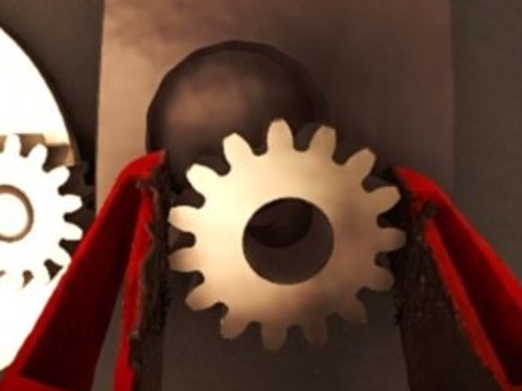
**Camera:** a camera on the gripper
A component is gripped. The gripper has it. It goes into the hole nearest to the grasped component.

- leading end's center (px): (278, 215)
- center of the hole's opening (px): (240, 134)
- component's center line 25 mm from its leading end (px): (288, 241)
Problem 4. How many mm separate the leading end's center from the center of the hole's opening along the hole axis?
Can't tell exactly when looking along the axis: roughly 5 to 18 mm. A look from the side would settle it.
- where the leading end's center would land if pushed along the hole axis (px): (268, 206)
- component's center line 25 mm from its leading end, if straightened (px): (304, 237)
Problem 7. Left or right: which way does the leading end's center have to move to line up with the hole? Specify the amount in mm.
left, 7 mm
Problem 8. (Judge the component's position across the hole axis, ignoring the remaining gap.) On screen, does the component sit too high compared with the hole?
No
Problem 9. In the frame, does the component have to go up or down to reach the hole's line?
It has to go up in the frame.
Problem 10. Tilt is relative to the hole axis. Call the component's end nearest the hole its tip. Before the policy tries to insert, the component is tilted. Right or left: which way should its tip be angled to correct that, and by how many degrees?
Left, 6 degrees
